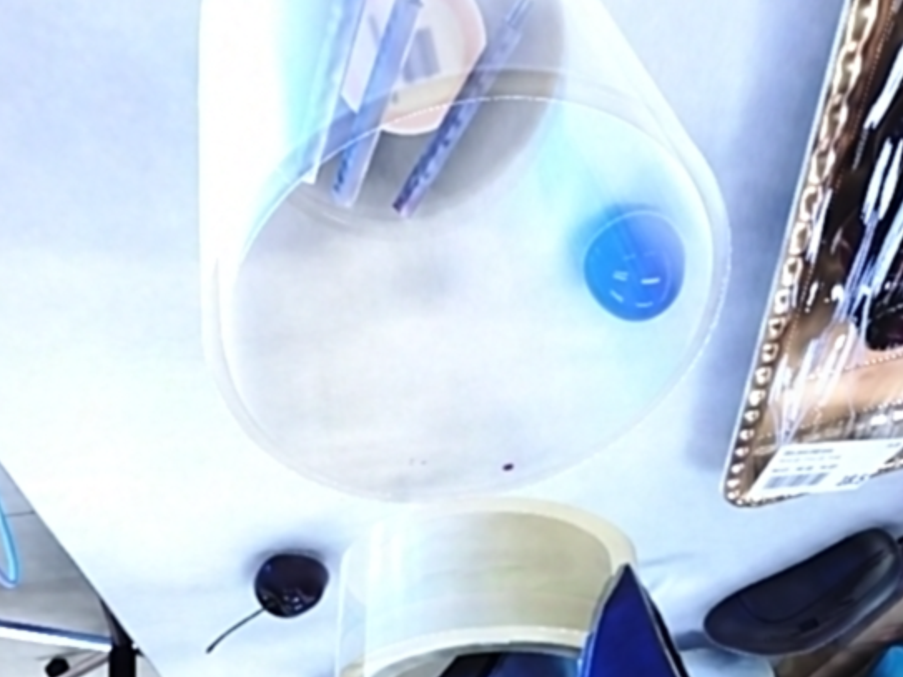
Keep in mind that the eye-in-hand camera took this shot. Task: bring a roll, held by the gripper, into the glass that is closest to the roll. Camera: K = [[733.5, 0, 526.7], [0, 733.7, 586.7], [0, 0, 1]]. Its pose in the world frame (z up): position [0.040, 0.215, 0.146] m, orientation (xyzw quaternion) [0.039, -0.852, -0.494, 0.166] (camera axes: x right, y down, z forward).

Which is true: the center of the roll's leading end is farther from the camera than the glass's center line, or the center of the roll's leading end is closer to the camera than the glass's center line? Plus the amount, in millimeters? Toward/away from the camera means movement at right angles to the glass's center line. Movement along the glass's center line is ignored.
7 mm farther

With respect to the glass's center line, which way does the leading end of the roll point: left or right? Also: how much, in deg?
11° right

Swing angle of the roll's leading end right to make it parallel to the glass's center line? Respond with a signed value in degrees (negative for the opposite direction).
-11

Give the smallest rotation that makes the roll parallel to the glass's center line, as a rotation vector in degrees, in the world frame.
[4, -10, 0]

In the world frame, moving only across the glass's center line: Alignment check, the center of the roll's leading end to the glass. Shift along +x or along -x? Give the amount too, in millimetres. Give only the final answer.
5 mm -x

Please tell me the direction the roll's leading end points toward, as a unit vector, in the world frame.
[-0.17, -0.08, -0.98]

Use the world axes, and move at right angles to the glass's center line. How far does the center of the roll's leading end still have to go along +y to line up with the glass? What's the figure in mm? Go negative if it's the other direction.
-9
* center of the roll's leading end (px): (491,574)
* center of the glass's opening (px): (483,352)
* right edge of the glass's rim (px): (714,287)
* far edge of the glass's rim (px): (515,487)
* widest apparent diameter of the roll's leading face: 296 px
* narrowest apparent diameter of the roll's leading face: 137 px
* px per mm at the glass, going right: 6.5
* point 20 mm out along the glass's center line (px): (514,452)
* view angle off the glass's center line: 45°
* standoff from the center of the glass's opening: 34 mm
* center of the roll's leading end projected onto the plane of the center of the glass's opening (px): (444,396)
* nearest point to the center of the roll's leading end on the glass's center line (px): (539,535)
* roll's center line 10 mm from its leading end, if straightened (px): (507,637)
